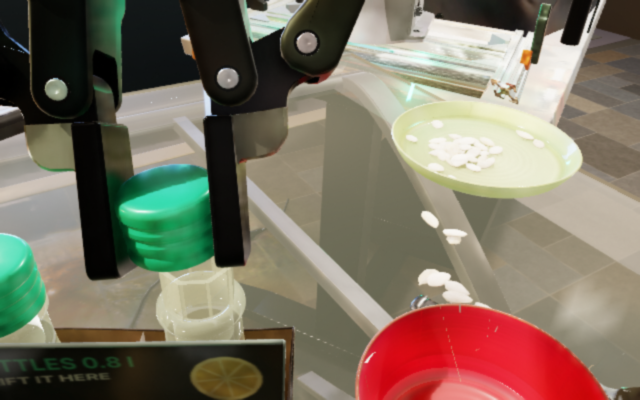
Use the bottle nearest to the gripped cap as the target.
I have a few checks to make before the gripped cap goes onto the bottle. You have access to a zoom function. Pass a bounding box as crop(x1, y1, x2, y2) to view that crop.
crop(90, 170, 270, 350)
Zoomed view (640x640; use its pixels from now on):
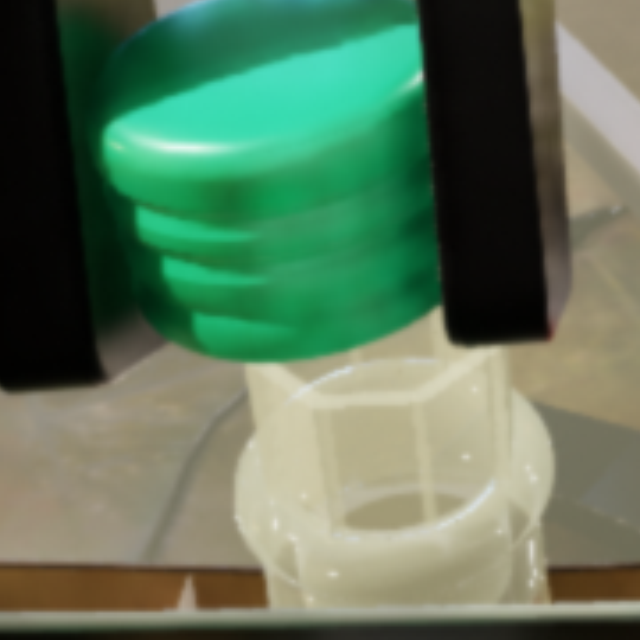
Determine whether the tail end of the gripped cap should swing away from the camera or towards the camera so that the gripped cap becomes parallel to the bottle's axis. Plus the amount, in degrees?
towards, 4 deg
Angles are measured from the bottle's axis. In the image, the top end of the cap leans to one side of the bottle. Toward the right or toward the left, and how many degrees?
Toward the left, 5°
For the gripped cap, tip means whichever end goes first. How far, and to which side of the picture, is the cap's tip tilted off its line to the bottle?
5° to the right
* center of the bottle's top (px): (377, 320)
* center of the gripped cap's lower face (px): (317, 259)
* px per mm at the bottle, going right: 13.5
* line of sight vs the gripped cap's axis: 56 deg
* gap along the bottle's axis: 6.8 mm
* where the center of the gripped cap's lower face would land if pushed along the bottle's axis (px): (327, 329)
